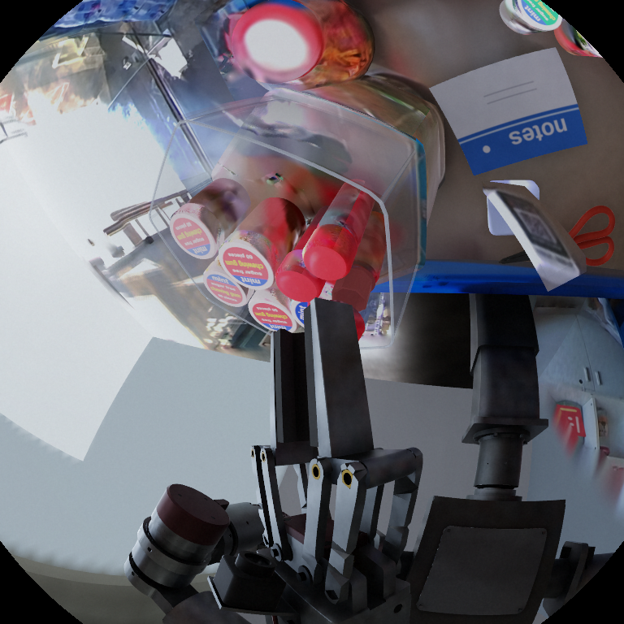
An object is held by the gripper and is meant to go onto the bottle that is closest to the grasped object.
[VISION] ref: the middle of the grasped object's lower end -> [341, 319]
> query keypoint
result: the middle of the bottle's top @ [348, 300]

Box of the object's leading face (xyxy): [319, 299, 365, 338]
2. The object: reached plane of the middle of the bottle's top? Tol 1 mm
No
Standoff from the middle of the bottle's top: 17.1 mm
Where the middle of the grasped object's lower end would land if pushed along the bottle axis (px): [349, 298]
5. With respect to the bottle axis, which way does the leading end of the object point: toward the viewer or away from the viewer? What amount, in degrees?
Away, 7 deg
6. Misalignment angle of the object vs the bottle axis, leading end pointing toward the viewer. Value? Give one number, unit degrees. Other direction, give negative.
-7
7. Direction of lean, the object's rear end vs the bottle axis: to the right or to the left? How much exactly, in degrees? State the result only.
Left, 11 deg
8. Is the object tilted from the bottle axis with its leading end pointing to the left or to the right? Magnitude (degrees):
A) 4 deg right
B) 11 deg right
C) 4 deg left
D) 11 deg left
B
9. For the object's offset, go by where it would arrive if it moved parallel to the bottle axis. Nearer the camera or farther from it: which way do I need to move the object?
Farther from it.
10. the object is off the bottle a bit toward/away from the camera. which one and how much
toward, 2.3 mm
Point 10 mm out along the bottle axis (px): [344, 312]
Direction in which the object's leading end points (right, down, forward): [0.50, -0.61, 0.61]
